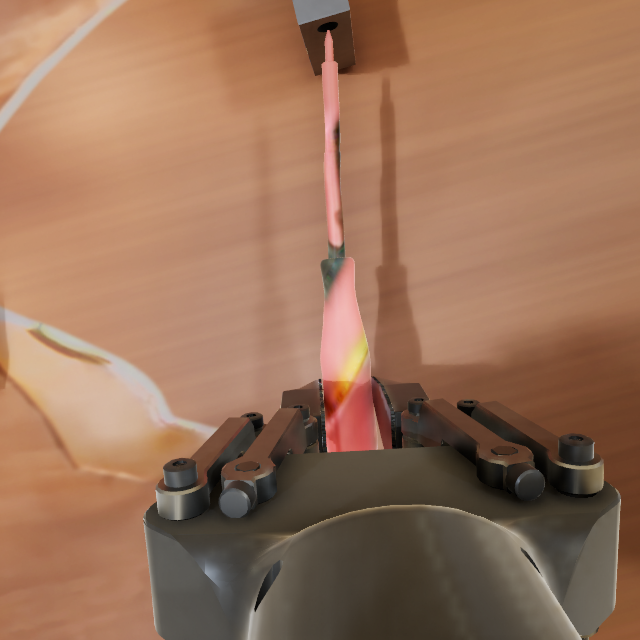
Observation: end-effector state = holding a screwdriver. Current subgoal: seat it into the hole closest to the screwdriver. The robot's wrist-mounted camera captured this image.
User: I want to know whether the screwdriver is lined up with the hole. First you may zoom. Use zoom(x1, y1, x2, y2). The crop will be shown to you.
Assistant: zoom(280, 10, 390, 120)
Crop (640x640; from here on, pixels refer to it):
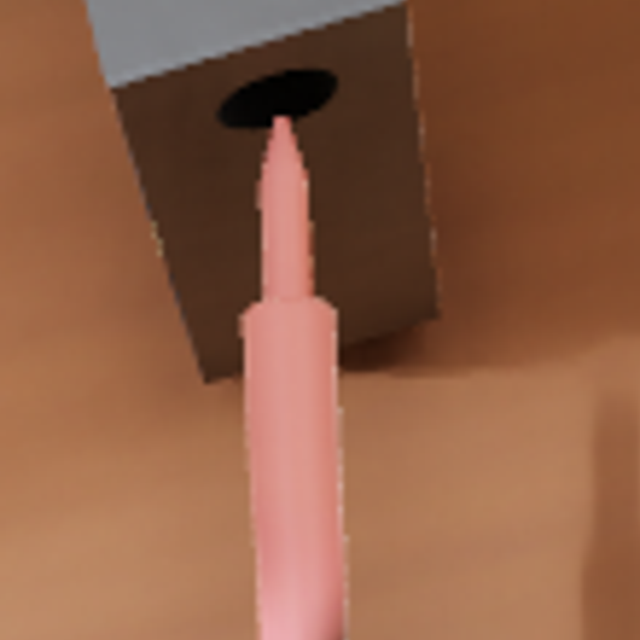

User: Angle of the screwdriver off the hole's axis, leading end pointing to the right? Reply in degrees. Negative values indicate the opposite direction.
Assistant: +10

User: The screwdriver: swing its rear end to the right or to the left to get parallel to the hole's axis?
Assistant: Right

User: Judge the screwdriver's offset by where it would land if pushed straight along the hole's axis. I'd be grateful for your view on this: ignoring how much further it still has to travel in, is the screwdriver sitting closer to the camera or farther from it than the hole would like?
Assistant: closer

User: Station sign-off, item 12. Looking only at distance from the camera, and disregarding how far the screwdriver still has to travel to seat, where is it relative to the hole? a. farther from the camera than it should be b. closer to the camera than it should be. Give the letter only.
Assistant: b

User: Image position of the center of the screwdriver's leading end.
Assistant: (280, 118)

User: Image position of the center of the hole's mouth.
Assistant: (277, 99)

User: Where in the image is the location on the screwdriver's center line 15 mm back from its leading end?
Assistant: (295, 363)

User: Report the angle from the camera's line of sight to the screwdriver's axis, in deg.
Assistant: 68°

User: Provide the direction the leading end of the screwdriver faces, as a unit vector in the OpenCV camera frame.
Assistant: [-0.06, -1.00, -0.06]

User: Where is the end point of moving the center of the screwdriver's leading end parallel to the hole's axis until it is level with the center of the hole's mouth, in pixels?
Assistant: (271, 77)
